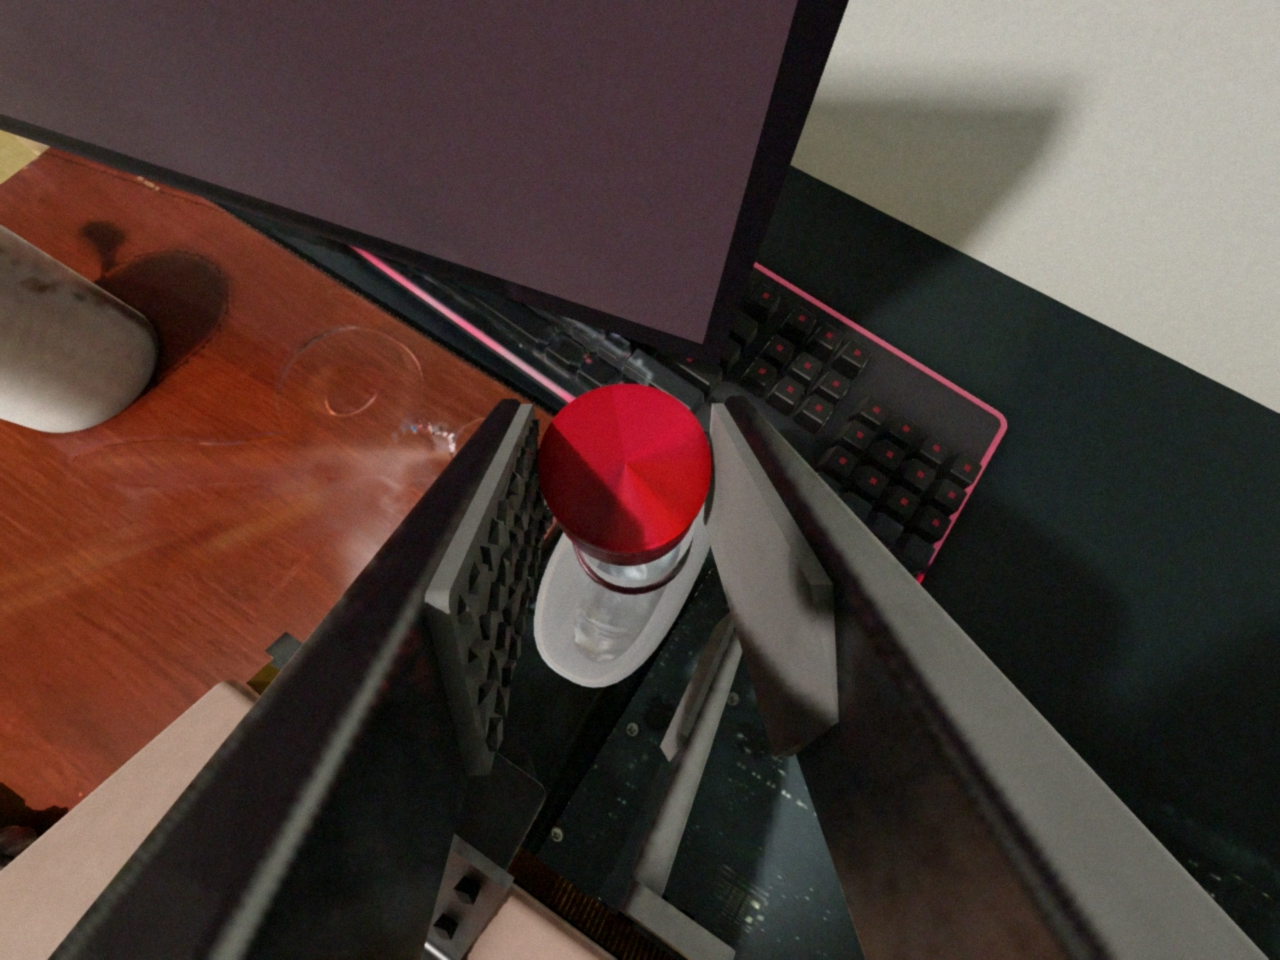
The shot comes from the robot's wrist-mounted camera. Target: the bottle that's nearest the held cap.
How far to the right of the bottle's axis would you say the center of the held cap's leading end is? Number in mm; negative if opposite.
-2
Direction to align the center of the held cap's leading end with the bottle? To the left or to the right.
Right
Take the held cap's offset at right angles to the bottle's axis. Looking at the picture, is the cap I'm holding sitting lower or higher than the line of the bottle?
higher
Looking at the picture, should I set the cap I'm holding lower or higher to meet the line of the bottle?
lower
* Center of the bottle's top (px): (633, 517)
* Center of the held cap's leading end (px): (625, 490)
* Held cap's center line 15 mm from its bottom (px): (625, 467)
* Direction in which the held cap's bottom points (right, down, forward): [-0.03, 0.27, 0.96]
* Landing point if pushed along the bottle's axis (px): (625, 493)
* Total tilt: 0°
